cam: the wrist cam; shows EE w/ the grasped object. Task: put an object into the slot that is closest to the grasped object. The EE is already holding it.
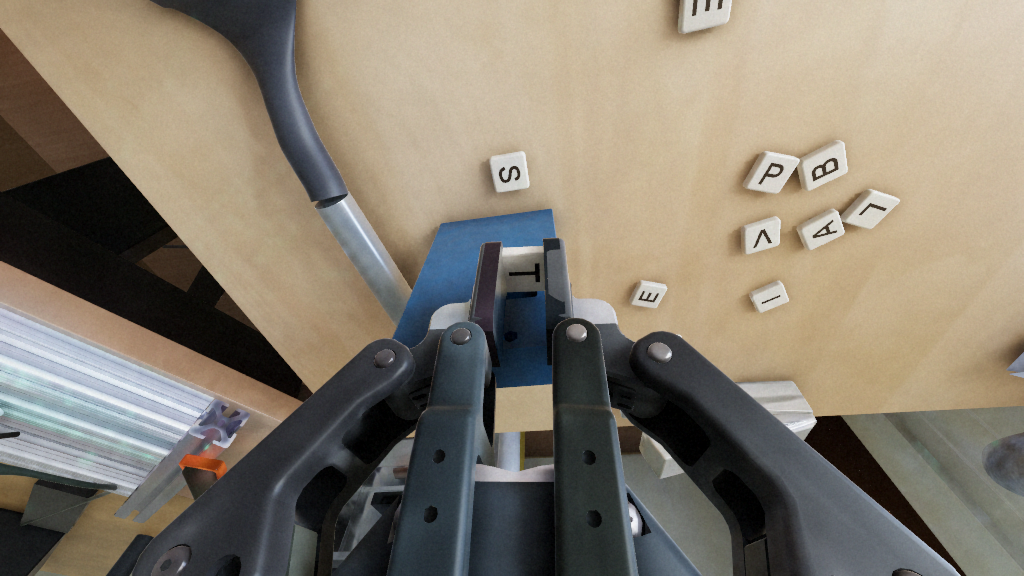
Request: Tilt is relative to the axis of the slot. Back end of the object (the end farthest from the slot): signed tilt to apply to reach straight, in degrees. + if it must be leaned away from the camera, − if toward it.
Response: 5.7°

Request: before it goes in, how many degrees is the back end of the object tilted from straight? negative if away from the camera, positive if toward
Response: +5.7°

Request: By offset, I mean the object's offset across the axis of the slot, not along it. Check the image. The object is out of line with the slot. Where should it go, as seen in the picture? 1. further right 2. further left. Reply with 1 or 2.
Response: 2

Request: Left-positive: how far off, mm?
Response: -5.7 mm

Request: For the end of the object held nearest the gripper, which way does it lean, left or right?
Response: right

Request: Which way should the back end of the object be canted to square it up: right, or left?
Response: It should be canted left.

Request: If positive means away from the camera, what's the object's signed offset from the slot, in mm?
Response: -3.8 mm
